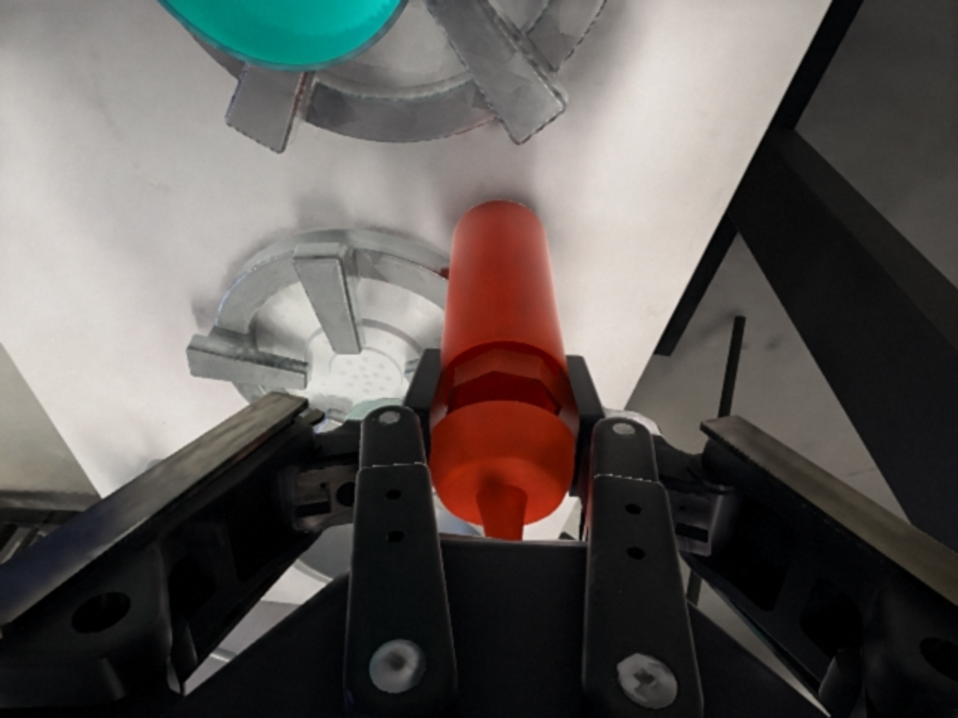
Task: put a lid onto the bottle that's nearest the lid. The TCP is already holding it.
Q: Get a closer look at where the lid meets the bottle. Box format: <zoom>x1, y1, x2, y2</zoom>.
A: <zoom>380, 320, 630, 570</zoom>
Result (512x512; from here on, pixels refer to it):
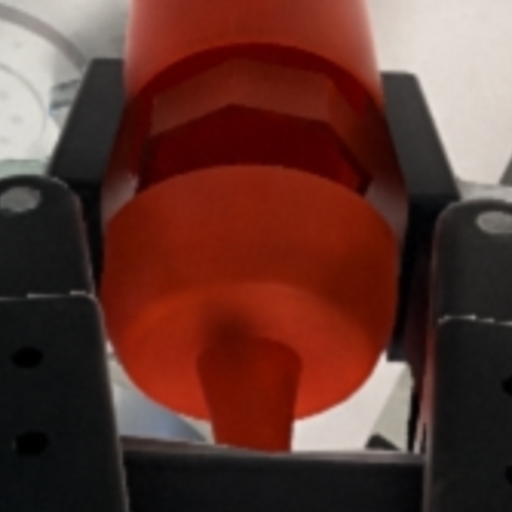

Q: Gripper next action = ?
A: It's lined up and straight, so guide it straight on.
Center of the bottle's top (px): [250, 188]
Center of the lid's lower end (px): [247, 266]
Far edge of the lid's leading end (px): [244, 352]
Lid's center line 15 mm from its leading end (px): [246, 379]
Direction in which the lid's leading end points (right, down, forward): [0.04, -0.68, 0.74]
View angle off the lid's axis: 52.2°
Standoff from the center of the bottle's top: 11 mm
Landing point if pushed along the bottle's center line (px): [249, 196]
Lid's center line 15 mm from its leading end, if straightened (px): [243, 380]
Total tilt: 1.6°
